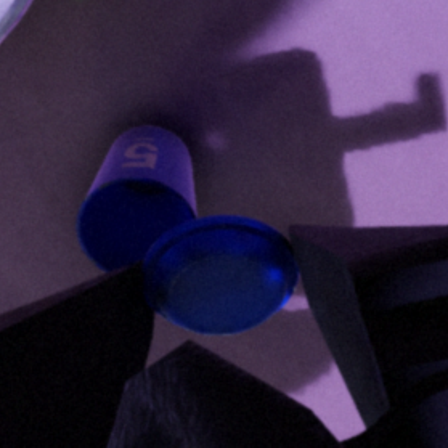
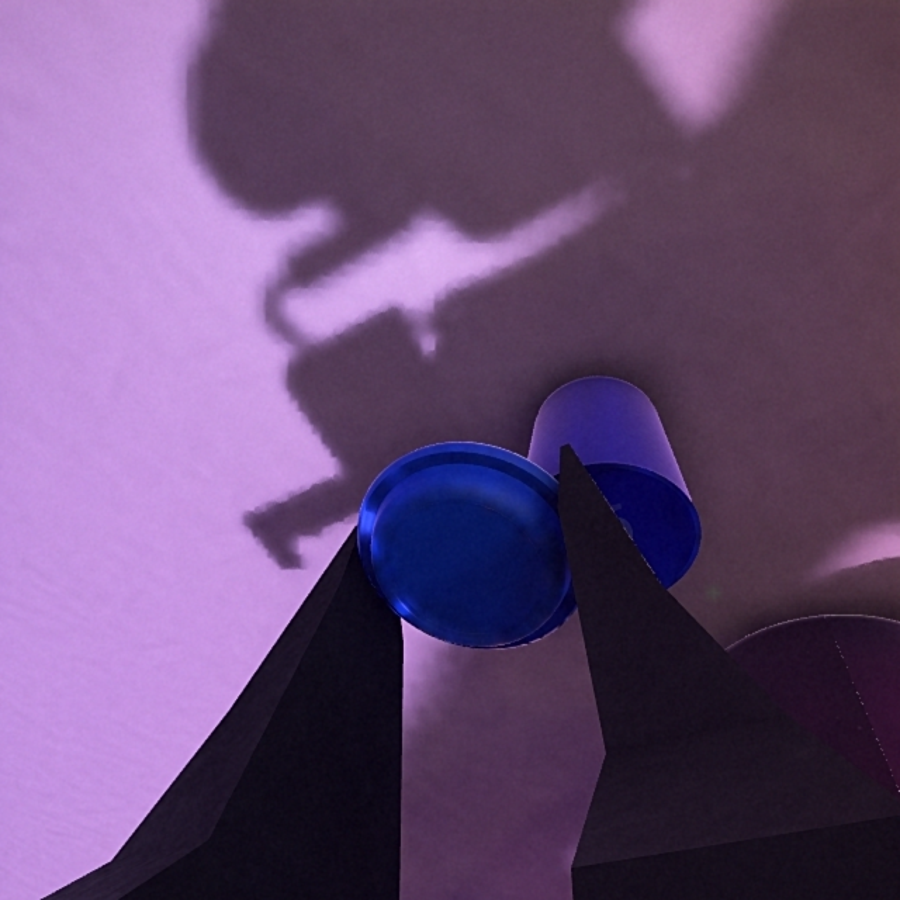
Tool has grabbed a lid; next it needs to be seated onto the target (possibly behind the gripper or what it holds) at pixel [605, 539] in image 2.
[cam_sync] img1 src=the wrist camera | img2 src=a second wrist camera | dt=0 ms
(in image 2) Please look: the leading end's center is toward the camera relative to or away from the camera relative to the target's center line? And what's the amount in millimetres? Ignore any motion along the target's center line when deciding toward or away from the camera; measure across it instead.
Toward, 2.7 mm
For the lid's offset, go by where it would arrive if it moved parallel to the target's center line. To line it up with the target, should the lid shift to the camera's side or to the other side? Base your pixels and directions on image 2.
the other side
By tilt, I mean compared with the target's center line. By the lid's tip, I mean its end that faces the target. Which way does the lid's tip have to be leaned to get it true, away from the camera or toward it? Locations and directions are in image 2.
Toward
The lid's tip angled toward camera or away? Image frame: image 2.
away
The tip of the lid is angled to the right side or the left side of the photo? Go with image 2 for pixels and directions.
It is angled to the right side.
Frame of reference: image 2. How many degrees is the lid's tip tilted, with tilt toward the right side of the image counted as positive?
7°
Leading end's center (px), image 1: (219, 271)
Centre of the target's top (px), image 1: (137, 231)
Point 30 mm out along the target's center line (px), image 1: (121, 316)
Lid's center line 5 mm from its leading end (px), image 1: (221, 287)
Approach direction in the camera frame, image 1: [0.07, -0.36, 0.93]
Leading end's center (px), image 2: (473, 546)
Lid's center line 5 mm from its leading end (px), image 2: (466, 563)
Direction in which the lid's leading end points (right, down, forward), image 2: [0.24, -0.43, 0.87]
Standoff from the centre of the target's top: 6.1 mm
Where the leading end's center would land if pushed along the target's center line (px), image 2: (476, 522)
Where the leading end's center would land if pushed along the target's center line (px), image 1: (219, 256)
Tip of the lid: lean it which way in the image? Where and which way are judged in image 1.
Right
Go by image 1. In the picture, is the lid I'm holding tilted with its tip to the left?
Yes
